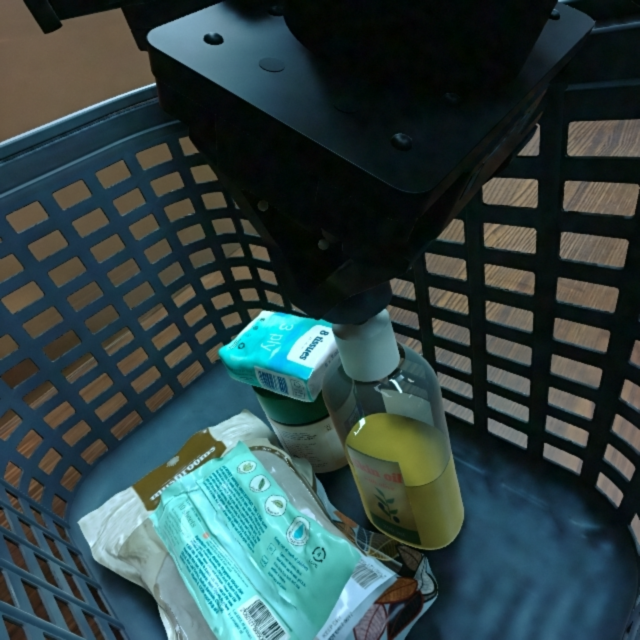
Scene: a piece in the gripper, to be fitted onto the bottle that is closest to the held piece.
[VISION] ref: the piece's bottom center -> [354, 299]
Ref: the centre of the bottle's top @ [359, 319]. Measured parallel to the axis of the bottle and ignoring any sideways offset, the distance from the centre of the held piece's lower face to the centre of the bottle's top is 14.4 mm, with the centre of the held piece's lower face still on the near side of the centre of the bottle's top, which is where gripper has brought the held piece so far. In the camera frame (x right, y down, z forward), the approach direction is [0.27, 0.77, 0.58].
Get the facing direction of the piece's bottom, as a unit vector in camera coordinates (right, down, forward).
[0.27, 0.77, 0.57]
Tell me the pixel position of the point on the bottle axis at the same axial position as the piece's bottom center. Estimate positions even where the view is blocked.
[352, 293]
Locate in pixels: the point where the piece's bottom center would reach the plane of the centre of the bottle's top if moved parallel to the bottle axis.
[361, 326]
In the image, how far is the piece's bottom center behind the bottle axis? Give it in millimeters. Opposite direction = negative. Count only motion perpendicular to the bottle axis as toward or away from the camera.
-5.0
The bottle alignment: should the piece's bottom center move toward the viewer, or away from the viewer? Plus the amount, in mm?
5.0 mm away
